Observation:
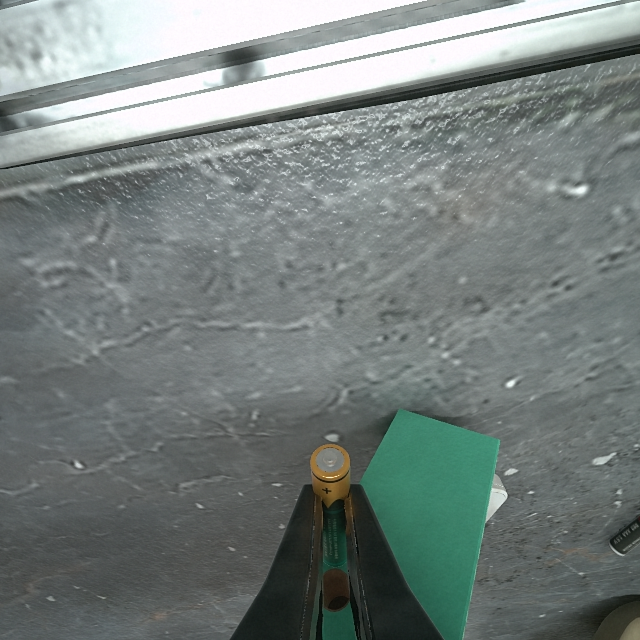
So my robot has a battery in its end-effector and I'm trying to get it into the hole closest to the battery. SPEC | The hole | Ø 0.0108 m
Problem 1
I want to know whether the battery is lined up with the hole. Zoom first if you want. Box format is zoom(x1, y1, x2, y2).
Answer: zoom(260, 450, 450, 640)
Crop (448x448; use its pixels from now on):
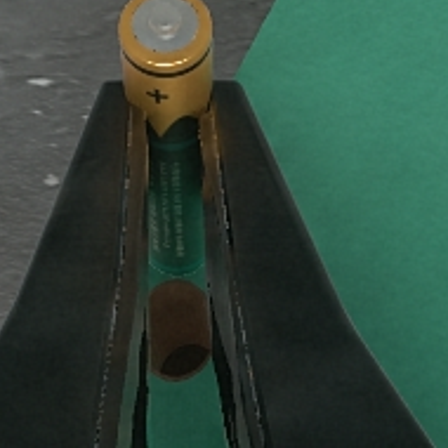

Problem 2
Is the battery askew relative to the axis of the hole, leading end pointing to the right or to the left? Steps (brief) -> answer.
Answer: Leading end at [176, 236]
30 mm back along its center line: [169, 99]
If it were straight, that would be at [144, 101]
The difference has a component of 24.5 px to the right
At about 8.63 px/mm, that's 24.5 / 8.63 = 2.8 mm
Its tail end leans asin(2.8 / 30) = 5° that way, so its leading end points to the left
Final answer: Left

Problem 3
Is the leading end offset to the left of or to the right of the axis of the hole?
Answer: Right

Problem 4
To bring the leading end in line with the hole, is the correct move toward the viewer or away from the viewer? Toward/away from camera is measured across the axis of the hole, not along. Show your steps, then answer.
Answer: Leading end at [176, 236], hole at [175, 327]
Gap along the axis ≈ 15.7 mm
Pushed straight in, it lands at [190, 292]
Its miss has a component of 28.0 px away from the viewer
Scale that way ≈ 8.21 px/mm
Offset = 28.0 / 8.21 = 3.4 mm
Final answer: Toward
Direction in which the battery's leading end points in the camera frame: [0.05, 0.88, 0.48]
